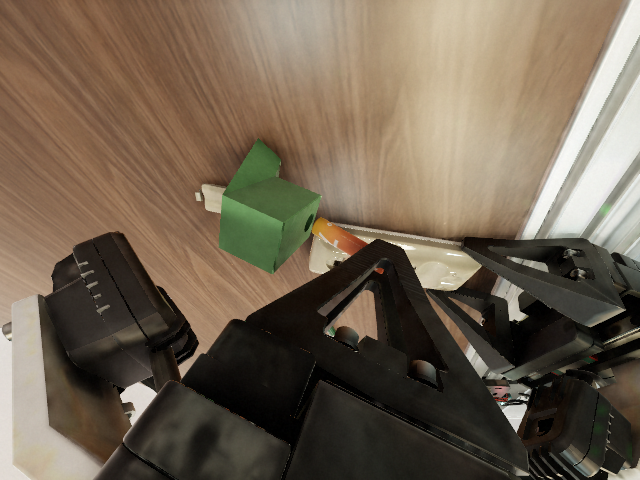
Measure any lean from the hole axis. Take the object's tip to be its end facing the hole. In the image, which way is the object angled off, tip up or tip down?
Tip up

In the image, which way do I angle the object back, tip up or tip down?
Tip down

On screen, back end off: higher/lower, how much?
Lower, 6°

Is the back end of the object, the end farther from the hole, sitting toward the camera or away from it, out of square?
Toward the camera

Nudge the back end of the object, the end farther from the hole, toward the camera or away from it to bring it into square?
Away from it

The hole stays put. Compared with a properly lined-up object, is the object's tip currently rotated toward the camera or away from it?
The tip is rotated 7° away from the camera.
